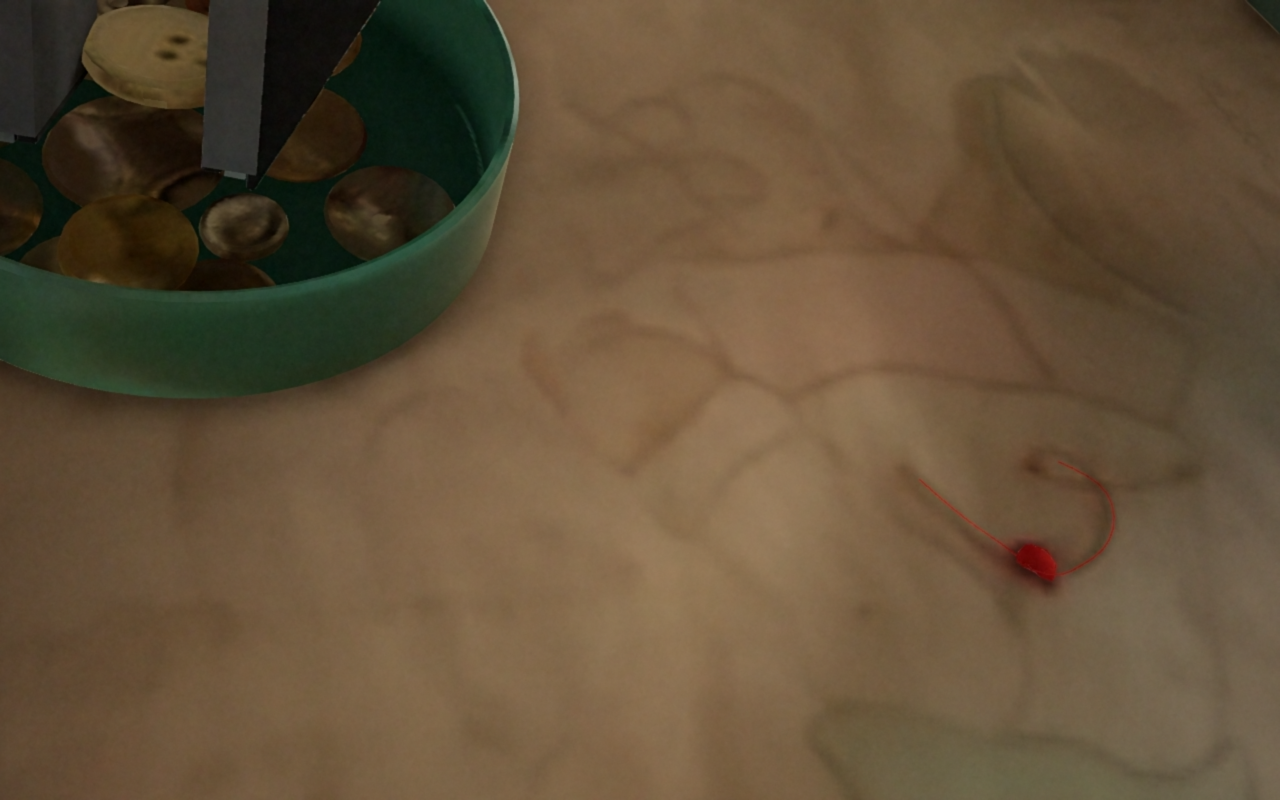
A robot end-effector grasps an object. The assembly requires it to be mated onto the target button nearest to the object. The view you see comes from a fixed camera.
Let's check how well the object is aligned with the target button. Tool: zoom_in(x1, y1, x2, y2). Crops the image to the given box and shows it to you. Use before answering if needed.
zoom_in(0, 0, 470, 470)
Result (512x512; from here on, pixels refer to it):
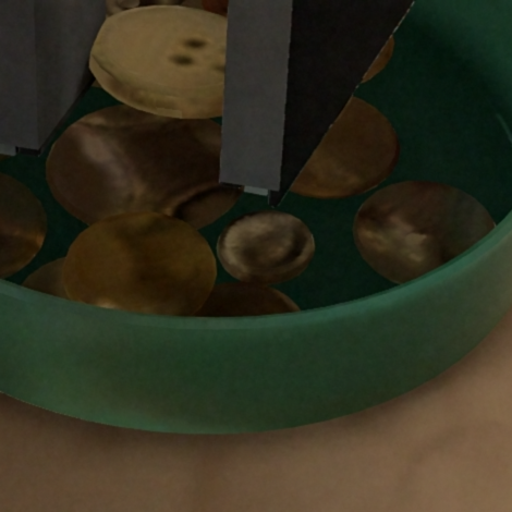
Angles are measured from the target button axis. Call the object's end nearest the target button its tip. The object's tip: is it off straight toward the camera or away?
Toward, by 5.7°.
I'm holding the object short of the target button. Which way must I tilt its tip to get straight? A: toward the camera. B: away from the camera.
B
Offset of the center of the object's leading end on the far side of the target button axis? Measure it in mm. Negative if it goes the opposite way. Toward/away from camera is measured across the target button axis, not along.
4
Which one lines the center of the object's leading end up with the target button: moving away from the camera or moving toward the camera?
Toward
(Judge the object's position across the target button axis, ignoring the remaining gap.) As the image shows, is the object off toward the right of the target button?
Yes
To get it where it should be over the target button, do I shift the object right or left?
left
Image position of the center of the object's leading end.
(181, 76)
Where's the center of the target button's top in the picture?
(147, 161)
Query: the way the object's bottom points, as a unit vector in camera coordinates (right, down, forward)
[-0.23, 0.67, 0.71]
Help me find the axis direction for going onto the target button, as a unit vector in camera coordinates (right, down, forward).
[-0.23, 0.59, 0.77]
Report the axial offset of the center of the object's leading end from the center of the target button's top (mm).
10
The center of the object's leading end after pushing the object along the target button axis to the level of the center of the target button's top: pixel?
(185, 140)
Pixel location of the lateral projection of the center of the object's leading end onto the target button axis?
(141, 97)
